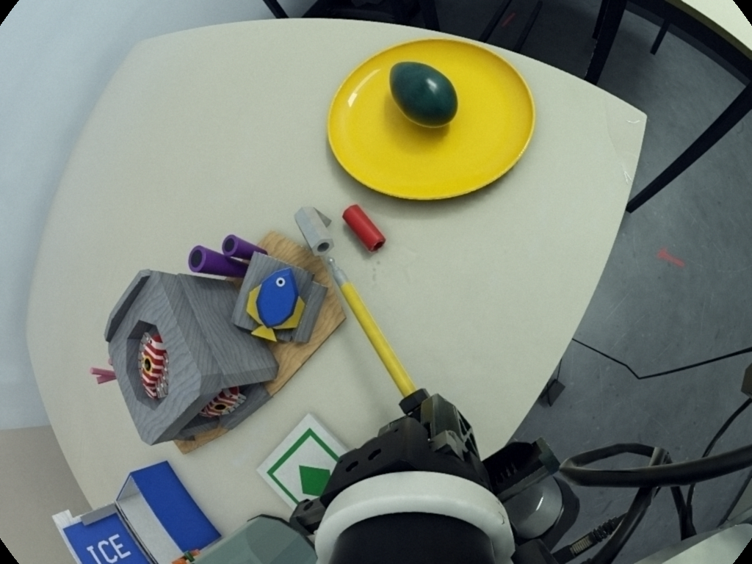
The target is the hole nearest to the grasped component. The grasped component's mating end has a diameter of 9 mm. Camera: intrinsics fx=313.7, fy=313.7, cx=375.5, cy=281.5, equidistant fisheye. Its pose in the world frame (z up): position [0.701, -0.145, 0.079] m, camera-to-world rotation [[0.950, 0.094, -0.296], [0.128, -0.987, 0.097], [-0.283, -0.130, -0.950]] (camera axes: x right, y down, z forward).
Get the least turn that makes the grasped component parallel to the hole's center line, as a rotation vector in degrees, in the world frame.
[-1, 0, 0]
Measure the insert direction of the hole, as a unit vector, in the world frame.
[-0.67, 0.71, -0.21]
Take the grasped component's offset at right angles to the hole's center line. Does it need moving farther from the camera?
No.
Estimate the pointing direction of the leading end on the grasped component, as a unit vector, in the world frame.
[-0.67, 0.72, -0.20]
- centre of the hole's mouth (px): [323, 247]
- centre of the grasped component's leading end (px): [328, 257]
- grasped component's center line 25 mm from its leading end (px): [342, 281]
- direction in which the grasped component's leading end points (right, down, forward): [-0.49, -0.74, 0.46]
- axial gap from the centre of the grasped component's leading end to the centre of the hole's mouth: 9.2 mm
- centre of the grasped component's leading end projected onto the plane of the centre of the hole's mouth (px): [323, 248]
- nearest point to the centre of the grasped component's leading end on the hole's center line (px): [328, 255]
